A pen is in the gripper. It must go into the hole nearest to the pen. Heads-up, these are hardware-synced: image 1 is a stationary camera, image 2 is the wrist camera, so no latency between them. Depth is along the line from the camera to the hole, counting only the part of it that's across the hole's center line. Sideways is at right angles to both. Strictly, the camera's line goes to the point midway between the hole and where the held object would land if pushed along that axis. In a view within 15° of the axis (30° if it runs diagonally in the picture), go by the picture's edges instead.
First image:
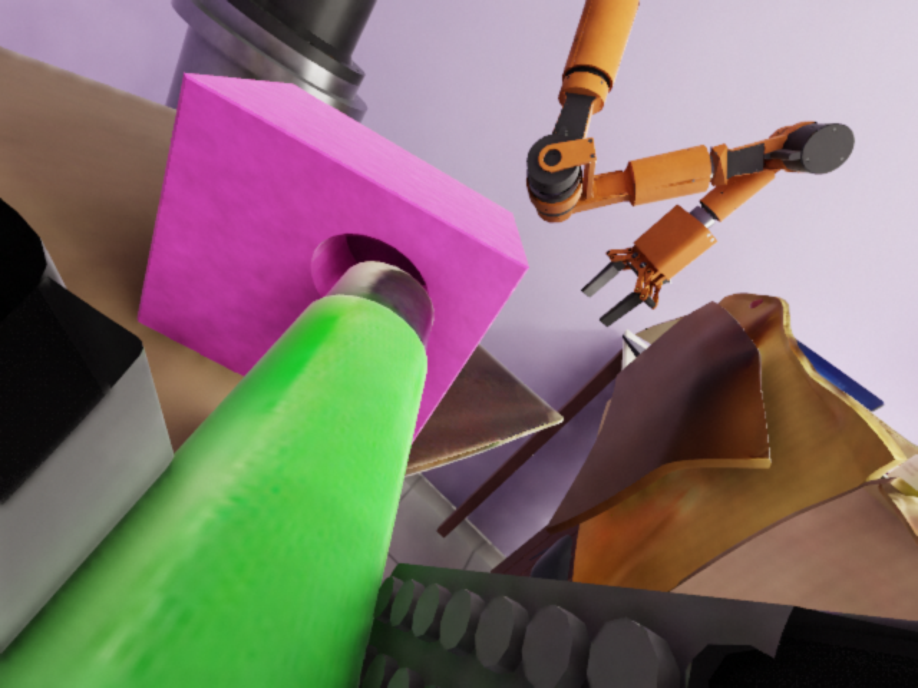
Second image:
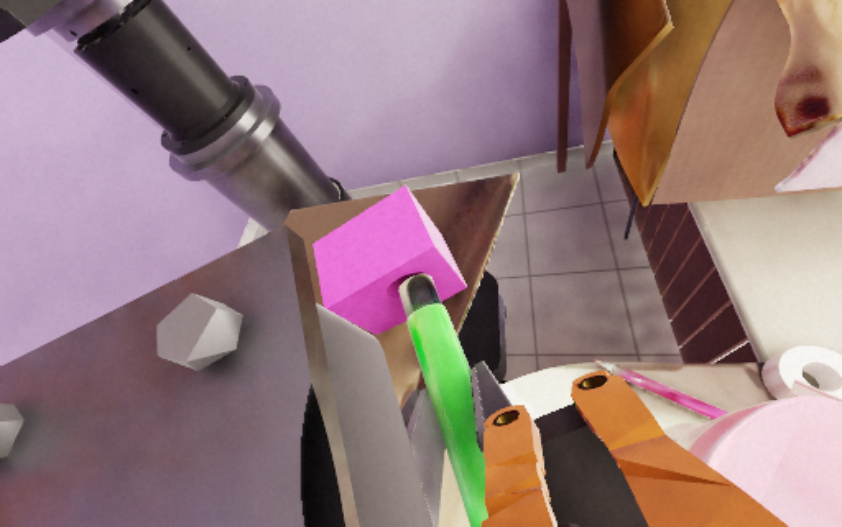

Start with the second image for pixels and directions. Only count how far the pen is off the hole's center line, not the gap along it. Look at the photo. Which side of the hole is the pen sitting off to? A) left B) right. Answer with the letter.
B
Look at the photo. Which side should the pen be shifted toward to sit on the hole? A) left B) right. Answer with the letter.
A
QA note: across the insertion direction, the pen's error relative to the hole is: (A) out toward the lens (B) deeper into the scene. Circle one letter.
A
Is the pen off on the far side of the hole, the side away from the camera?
No
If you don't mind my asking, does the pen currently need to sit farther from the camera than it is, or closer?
farther
